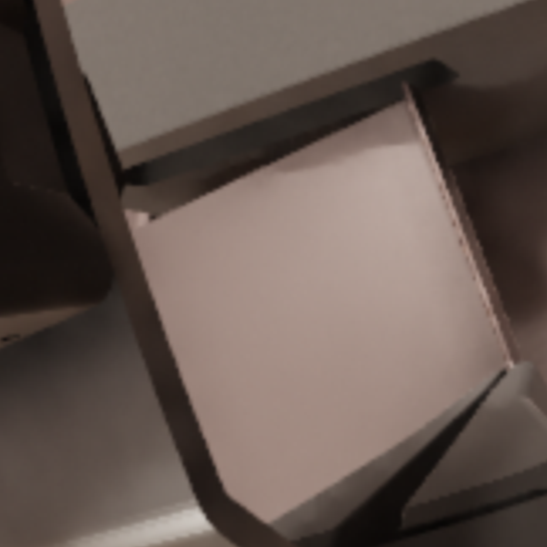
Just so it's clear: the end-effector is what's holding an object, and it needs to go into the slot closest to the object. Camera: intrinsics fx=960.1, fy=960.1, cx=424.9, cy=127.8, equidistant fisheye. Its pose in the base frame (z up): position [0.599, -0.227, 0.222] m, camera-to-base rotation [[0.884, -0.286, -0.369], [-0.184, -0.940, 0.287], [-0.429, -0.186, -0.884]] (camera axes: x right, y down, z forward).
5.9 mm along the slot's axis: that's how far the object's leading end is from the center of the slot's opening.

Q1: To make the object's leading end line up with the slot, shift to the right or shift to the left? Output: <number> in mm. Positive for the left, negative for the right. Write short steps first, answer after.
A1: Leading end at (246, 168), slot at (268, 131)
Gap along the axis ≈ 5.9 mm
Pushed straight in, it lands at (243, 140)
Its miss has a component of 26.1 px to the left
Scale that way ≈ 4.91 px/mm
Offset = 26.1 / 4.91 = 5.3 mm
Answer: -5.3
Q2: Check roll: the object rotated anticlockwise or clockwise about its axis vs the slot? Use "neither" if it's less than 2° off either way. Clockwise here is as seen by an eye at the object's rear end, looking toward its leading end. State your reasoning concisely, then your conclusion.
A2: Across its leading end, its midline runs from (104, 237) to (415, 87)
Matched to the slot, that would run from (113, 237) to (409, 84)
So it's rolled about 4° clockwise
Answer: Clockwise
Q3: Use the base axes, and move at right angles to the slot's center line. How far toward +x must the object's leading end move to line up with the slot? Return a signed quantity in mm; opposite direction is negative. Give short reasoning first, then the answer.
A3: Move to the right ≈ 5.3 mm, along [0.84, 0.00, -0.55]
Move away from the viewer ≈ -3.9 mm, along [-0.55, 0.00, -0.84]
x: 5.3 × 0.84 + -3.9 × -0.55 = 6.6 mm
Answer: 6.6
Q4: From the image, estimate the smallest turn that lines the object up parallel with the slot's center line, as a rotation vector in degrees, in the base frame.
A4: [-5, 0, -8]
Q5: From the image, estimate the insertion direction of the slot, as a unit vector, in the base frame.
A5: [0.00, 1.00, 0.00]
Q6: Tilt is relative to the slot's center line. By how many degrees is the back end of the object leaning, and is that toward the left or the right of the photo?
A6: 9°, toward the right.
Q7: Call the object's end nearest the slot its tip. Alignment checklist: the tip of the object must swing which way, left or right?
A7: right
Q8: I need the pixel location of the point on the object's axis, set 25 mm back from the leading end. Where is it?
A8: (284, 284)
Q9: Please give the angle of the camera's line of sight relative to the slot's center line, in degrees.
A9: 72°
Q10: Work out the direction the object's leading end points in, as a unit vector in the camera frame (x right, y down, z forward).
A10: [-0.34, -0.90, 0.26]
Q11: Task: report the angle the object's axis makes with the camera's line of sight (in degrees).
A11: 74°
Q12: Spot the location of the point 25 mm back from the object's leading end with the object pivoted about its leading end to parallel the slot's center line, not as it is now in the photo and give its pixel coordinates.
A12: (264, 289)
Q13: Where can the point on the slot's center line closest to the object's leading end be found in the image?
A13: (272, 159)
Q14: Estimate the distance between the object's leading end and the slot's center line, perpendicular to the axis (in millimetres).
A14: 6.6 mm
